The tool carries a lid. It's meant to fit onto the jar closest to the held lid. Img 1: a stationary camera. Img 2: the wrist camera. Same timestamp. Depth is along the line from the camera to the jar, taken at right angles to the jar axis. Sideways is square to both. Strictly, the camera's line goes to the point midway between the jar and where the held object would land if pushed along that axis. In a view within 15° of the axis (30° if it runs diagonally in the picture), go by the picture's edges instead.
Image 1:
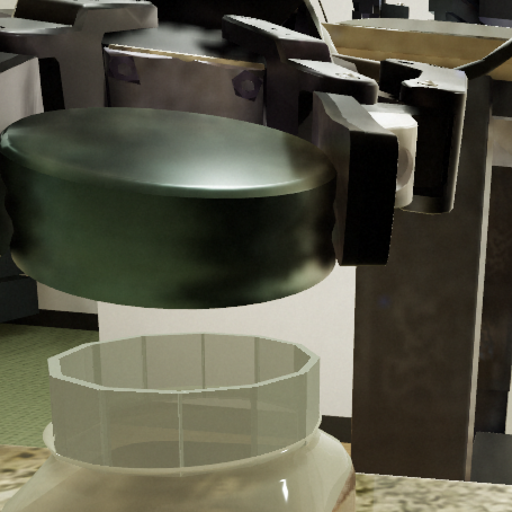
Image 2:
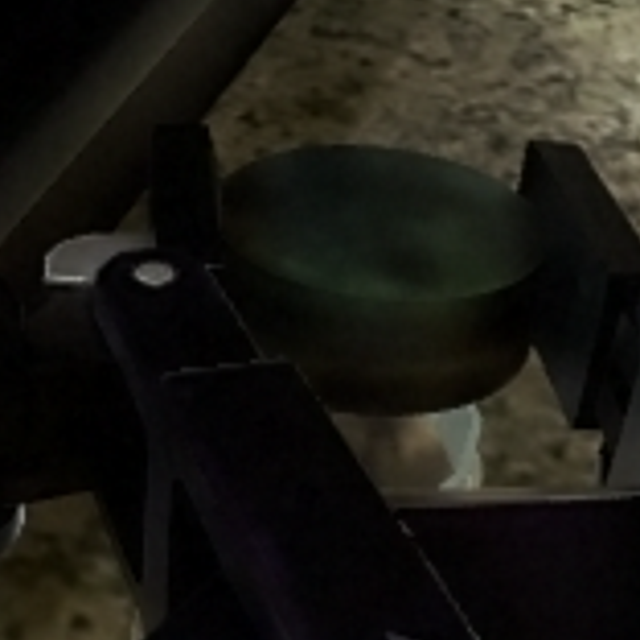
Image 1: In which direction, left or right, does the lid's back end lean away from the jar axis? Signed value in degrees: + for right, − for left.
-1

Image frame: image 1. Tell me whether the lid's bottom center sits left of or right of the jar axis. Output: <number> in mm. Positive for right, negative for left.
-0.2

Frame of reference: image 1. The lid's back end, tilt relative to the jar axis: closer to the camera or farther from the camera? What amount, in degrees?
closer, 15°

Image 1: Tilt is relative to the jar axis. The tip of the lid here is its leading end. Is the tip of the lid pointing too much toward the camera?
No

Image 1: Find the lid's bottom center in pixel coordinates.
x=189, y=247

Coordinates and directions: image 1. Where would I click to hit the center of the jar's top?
x=193, y=358

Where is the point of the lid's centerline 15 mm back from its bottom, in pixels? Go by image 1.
x=185, y=151

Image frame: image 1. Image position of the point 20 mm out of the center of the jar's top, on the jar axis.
x=190, y=233

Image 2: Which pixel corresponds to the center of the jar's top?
x=344, y=411

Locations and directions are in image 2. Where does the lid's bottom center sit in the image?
x=364, y=320

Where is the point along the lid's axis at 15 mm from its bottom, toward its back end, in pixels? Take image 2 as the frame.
x=377, y=216

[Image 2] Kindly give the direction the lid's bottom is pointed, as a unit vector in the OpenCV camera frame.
[-0.07, 0.94, 0.35]

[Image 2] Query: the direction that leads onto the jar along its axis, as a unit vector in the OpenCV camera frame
[-0.08, 0.81, 0.58]

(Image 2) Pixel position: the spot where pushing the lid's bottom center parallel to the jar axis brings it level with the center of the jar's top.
x=346, y=410

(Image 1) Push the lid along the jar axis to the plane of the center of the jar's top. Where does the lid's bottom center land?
x=191, y=358
